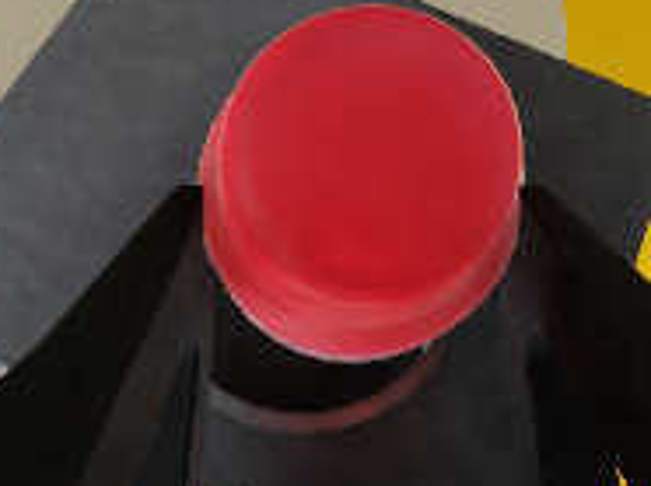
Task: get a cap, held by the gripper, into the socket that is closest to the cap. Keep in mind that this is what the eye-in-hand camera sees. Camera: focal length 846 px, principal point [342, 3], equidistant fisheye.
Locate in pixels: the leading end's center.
[354, 216]
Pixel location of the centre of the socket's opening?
[305, 266]
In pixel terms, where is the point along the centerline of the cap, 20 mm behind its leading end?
[364, 173]
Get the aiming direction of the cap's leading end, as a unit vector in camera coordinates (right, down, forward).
[-0.03, 0.45, 0.89]
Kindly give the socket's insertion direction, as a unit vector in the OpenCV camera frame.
[-0.03, 0.57, 0.82]
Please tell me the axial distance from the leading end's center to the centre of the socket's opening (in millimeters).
4
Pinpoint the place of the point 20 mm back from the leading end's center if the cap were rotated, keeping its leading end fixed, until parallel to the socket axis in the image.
[363, 147]
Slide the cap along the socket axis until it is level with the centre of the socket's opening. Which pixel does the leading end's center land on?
[353, 227]
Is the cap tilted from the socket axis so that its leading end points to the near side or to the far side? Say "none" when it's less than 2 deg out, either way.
far side
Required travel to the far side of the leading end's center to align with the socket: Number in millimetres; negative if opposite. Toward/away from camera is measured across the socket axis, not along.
-5
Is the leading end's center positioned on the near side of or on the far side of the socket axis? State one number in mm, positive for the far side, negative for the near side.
5
